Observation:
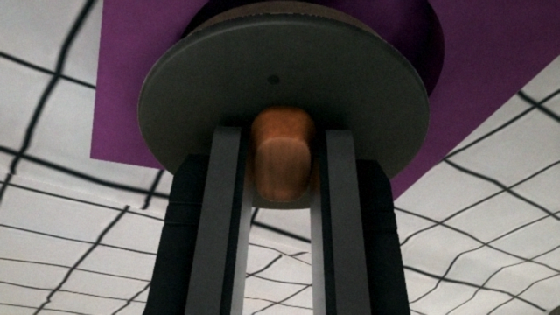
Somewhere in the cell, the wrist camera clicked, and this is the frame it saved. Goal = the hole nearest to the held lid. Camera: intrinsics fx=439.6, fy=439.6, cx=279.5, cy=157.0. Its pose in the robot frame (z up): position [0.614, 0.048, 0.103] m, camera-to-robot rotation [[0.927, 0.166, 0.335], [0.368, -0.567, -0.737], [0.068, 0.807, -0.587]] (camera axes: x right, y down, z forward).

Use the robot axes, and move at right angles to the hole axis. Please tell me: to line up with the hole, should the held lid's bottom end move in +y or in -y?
+y
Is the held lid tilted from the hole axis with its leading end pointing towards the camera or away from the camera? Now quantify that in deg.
1° away
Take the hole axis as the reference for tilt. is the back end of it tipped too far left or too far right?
left
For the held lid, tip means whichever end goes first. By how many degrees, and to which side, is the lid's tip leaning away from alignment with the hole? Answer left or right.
5 degrees, right
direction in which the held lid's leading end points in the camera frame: [0.02, -0.80, 0.60]
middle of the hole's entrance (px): [308, 84]
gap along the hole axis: 3.3 mm
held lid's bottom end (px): [283, 99]
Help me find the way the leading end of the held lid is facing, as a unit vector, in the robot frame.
[0.08, 0.02, -1.00]
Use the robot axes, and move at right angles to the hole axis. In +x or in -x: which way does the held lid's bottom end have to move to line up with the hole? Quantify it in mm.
5.2 mm +x
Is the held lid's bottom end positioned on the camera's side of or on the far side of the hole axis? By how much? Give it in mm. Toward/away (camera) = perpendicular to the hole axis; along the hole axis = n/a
0.4 mm to the far side
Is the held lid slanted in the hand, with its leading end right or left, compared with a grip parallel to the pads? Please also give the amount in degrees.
1° left
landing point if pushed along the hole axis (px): [282, 89]
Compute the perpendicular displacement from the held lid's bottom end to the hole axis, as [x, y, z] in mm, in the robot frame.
[5.2, 3.3, 0.0]
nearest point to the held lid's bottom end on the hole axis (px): [310, 95]
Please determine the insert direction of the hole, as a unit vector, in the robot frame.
[0.00, 0.00, -1.00]
